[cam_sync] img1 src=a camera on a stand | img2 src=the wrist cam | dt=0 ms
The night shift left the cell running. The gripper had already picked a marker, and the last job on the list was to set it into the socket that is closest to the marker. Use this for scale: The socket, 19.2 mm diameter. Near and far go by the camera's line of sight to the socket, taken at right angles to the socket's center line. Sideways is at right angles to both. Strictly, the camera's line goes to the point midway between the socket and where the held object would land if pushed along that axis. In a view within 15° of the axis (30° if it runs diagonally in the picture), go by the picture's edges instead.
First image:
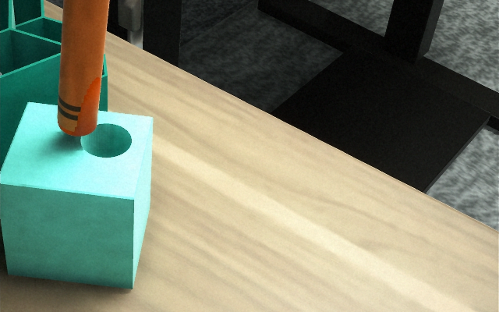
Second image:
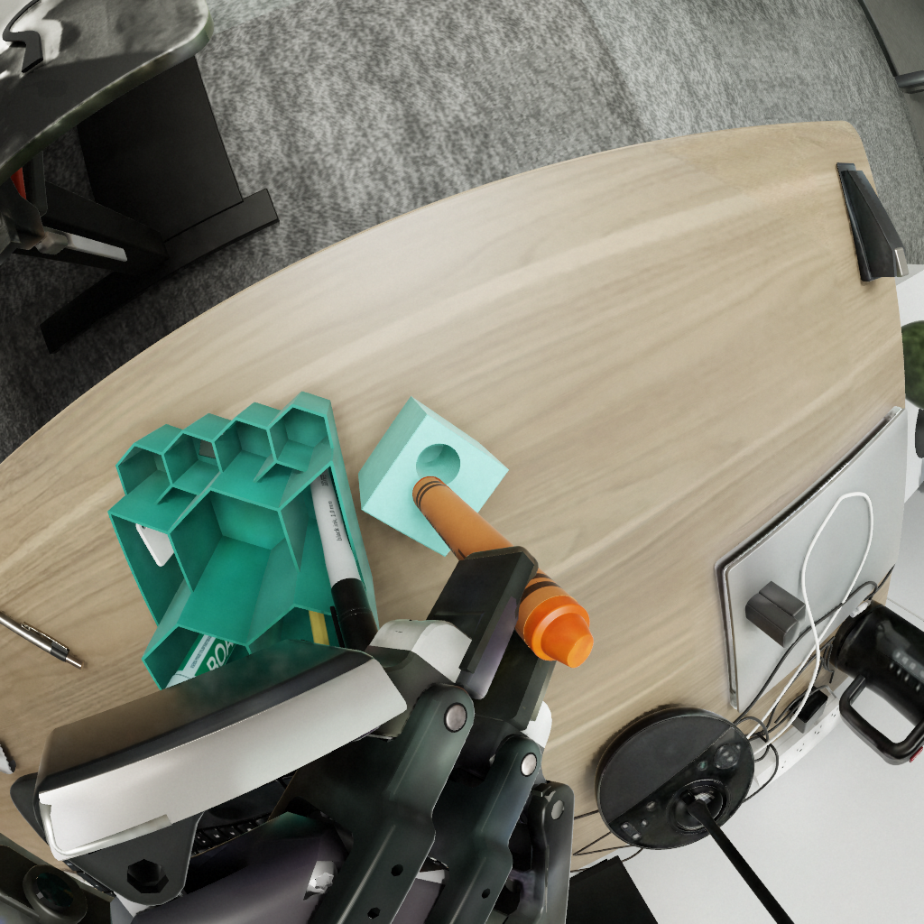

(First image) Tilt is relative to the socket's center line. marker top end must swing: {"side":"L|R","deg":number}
{"side":"L","deg":4.9}
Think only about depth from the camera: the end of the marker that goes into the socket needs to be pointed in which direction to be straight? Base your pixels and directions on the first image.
Toward the camera
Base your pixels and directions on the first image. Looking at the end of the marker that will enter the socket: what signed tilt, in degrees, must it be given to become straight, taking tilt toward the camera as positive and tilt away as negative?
3.8°
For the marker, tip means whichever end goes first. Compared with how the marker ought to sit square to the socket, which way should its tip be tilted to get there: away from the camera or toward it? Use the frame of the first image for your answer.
Toward it
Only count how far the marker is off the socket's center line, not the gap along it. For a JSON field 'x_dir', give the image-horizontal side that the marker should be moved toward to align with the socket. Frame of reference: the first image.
right
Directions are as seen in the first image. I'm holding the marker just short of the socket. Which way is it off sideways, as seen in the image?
Left.
